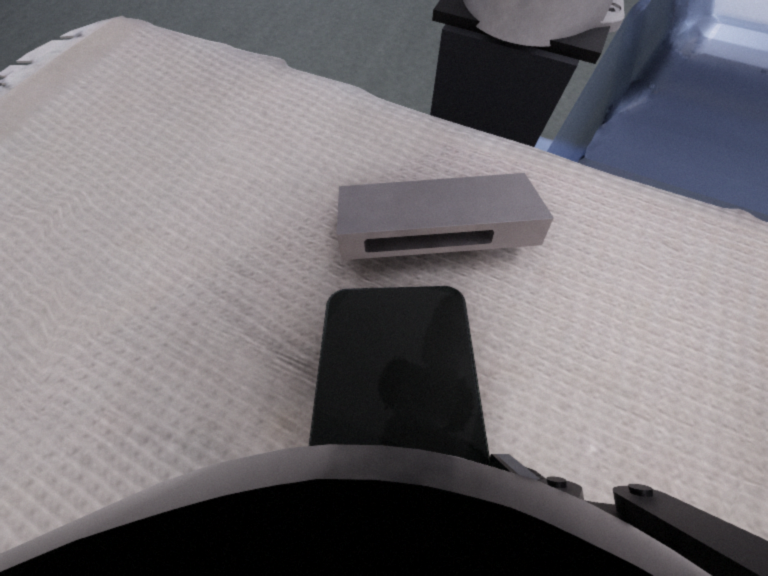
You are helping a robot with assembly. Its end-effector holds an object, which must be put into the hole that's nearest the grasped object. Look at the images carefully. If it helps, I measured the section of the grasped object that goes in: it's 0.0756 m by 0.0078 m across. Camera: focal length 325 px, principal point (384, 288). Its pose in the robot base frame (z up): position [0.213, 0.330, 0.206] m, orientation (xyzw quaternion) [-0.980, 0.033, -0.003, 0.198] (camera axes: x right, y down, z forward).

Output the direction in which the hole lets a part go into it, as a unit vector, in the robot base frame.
[0.00, 0.95, -0.30]

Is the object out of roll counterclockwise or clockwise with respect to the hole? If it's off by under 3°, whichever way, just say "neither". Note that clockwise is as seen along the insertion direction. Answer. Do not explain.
neither

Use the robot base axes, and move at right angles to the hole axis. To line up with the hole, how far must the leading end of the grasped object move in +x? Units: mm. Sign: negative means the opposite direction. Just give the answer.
+23

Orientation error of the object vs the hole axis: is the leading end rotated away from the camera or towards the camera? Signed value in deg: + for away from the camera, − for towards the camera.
-6

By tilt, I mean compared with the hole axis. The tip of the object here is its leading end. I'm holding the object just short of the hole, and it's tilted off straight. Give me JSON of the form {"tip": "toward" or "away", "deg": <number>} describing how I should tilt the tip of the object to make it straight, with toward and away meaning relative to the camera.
{"tip": "away", "deg": 6}

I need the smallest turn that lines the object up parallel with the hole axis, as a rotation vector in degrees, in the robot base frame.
[-7, 1, 4]

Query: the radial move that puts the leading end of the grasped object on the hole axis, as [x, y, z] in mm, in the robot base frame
[23.3, 2.2, 6.8]

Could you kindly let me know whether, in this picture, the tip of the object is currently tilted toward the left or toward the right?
The tip is tilted toward the right.

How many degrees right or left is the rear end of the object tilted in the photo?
5° left.

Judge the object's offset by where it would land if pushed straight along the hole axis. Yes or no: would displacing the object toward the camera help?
Yes

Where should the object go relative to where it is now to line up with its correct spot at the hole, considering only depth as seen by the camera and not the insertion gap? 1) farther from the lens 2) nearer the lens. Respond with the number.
2
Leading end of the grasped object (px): (394, 289)
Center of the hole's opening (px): (428, 241)
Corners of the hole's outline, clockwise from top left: (363, 239), (495, 229), (491, 243), (365, 252)
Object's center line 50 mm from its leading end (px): (396, 376)
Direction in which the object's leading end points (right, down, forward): [0.01, -0.84, 0.55]
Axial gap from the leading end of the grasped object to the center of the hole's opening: 30 mm
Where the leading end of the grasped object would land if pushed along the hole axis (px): (390, 252)
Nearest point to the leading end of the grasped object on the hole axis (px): (437, 278)
